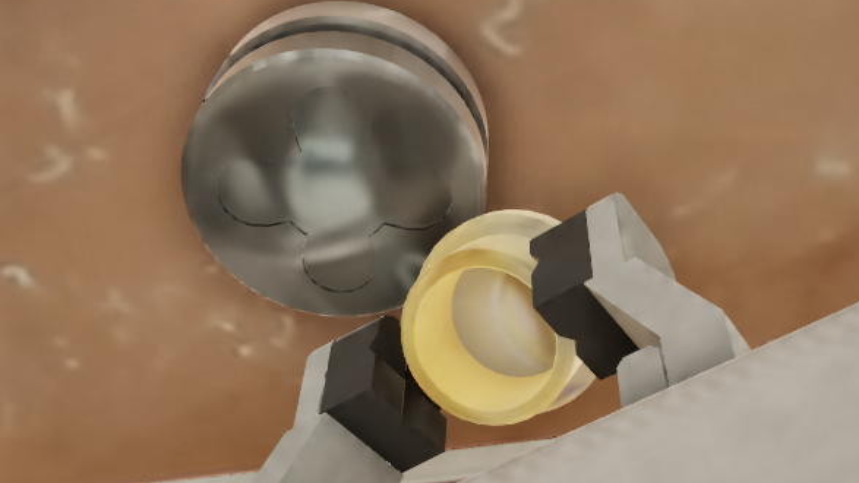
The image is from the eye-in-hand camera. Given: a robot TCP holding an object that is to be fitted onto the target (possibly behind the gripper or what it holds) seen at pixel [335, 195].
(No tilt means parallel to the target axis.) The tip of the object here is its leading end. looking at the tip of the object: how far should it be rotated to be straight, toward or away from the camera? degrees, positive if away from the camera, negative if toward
-16°
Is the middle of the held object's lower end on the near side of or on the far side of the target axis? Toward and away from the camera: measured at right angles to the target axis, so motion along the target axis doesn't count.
far side
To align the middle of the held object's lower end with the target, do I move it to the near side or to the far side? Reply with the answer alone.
near side
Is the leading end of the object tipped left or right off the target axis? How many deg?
right, 20°
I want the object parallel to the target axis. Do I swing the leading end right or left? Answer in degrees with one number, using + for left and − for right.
20
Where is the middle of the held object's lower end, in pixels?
(518, 310)
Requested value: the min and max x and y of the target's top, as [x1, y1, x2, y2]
[178, 50, 485, 320]
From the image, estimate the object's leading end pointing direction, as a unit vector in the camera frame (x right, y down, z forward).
[0.24, -0.19, 0.95]
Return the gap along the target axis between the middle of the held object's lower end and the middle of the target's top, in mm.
11.1 mm
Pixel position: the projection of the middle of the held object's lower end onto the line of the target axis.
(326, 228)
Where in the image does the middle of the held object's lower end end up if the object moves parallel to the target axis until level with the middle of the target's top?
(516, 274)
